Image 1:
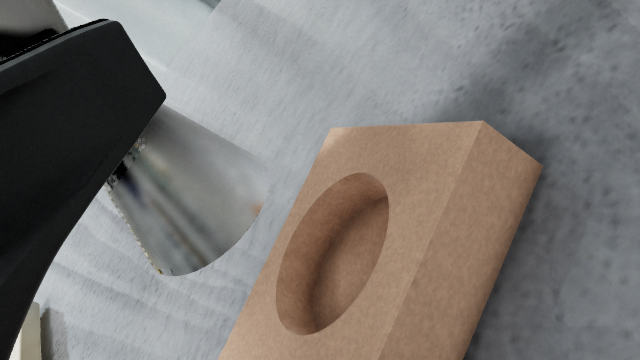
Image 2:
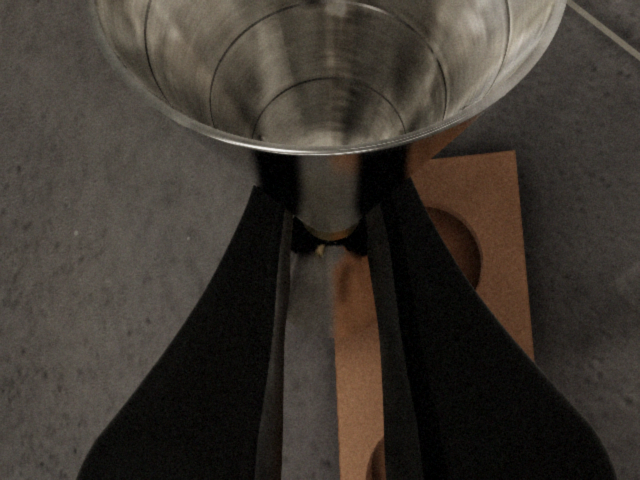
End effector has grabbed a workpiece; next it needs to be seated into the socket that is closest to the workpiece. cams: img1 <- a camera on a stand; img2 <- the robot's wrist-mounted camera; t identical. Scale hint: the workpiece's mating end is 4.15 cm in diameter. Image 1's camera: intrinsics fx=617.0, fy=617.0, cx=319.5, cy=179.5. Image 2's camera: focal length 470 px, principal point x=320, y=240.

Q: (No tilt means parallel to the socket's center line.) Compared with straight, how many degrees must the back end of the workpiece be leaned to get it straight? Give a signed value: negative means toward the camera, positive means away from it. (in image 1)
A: +13°
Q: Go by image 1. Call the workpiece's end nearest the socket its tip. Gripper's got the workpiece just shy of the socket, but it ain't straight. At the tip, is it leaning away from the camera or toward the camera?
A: Away
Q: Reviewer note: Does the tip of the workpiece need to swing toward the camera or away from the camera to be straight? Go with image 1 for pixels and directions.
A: The tip needs to swing 13° toward the camera.
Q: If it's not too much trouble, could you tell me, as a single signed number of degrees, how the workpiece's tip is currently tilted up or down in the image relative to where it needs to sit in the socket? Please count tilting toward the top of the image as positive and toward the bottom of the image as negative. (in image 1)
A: -14°
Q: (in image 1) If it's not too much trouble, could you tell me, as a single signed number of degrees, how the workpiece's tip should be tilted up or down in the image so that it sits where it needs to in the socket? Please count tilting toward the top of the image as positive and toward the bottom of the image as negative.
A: +14°
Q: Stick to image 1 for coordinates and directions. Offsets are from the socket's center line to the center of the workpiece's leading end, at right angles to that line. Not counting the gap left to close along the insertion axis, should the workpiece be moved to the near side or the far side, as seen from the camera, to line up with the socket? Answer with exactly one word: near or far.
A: near
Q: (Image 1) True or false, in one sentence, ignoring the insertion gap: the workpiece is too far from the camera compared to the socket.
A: True, it is too far from the camera.
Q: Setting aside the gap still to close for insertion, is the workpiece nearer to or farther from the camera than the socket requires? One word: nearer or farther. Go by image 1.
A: farther
